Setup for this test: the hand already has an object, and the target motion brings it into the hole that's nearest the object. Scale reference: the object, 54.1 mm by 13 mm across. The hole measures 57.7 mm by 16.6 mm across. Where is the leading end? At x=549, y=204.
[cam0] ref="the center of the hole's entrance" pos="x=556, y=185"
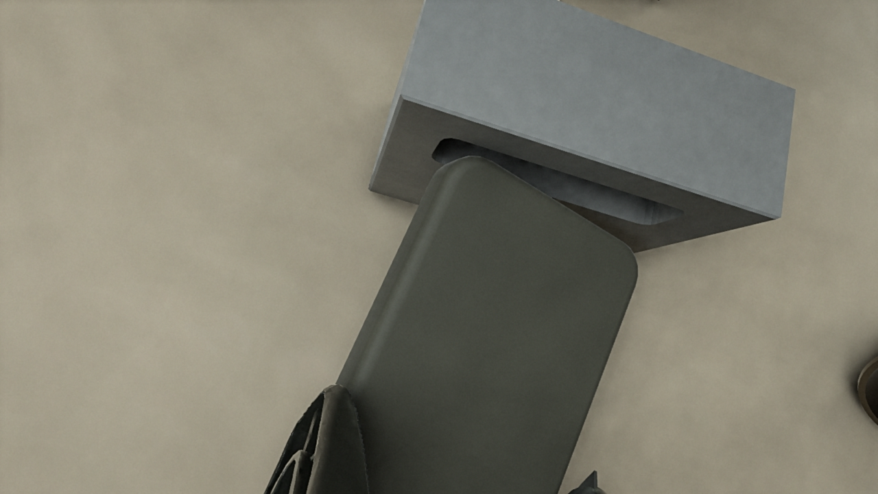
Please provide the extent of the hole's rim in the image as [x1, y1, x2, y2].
[431, 138, 680, 224]
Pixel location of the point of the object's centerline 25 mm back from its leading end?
x=507, y=303
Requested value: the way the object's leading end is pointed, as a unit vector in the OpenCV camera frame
[0.41, -0.90, 0.18]
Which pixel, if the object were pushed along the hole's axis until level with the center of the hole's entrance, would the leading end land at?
x=552, y=188
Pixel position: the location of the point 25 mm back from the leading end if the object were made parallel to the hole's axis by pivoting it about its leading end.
x=527, y=310
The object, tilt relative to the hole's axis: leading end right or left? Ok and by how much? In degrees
10.5° right
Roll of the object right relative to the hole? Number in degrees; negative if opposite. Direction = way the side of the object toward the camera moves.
11.5
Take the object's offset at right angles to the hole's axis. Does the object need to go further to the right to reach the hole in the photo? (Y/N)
Y
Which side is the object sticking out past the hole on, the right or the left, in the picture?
left
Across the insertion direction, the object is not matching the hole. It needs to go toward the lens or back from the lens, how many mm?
Toward the lens, 2.3 mm.
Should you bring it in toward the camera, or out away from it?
In toward the camera
